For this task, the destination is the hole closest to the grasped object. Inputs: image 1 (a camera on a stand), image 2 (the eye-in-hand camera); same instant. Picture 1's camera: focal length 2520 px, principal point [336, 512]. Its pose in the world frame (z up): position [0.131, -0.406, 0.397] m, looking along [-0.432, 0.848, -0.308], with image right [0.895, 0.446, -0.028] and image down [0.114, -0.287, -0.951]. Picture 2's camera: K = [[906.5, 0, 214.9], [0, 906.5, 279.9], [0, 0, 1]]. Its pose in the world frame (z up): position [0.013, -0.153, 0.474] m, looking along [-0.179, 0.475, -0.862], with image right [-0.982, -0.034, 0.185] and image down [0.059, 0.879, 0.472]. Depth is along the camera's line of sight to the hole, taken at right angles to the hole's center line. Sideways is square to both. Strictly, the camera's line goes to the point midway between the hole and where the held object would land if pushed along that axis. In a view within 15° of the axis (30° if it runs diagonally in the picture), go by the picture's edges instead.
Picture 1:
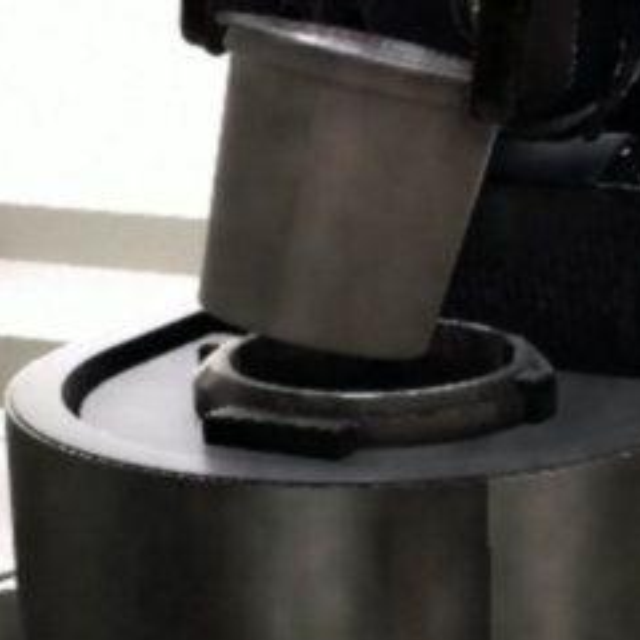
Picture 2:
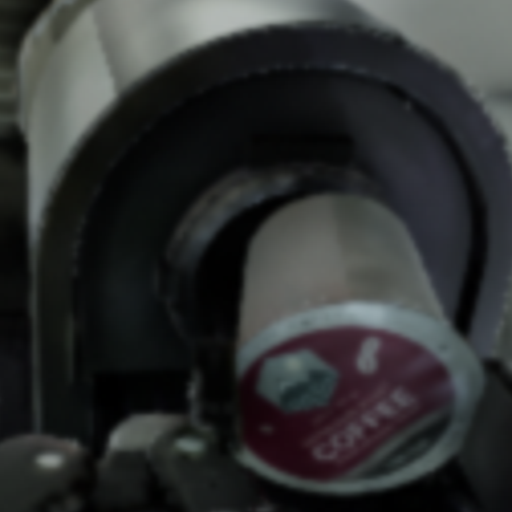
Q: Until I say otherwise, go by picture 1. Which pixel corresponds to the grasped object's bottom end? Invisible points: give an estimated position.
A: [311, 327]
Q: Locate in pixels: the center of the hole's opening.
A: [372, 354]
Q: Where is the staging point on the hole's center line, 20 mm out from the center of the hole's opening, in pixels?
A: [369, 231]
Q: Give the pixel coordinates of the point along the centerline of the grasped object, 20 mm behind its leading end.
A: [339, 204]
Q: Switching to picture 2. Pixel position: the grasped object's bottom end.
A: [329, 262]
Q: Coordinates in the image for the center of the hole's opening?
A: [291, 283]
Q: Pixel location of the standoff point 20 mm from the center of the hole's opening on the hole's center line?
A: [316, 328]
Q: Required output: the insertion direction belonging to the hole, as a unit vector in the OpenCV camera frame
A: [-0.19, -0.47, 0.86]
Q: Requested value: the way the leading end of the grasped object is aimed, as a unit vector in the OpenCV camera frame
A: [0.02, -0.61, 0.79]
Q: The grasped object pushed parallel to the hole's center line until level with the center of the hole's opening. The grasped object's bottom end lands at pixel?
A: [322, 250]
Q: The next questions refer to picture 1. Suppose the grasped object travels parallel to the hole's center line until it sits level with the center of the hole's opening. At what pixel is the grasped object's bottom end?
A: [312, 362]
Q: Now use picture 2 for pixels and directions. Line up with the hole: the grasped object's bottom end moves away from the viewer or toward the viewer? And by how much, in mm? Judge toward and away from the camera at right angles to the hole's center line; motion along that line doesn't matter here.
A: 3.6 mm away
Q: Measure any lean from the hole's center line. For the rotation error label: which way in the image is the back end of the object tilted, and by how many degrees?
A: Left, 14.5°
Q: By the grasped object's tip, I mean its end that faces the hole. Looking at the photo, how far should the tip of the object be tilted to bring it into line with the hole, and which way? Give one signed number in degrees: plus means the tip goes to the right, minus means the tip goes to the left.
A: -14.5°
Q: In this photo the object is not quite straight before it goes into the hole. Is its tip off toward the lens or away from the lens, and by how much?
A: Toward the lens, 2.3°
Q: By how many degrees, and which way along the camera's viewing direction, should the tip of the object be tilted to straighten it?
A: 2.3° away from the camera
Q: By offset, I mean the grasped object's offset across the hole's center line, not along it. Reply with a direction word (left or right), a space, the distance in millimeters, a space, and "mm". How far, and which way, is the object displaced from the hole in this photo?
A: right 9.8 mm
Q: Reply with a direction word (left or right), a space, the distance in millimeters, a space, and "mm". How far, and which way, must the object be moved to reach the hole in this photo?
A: left 9.8 mm
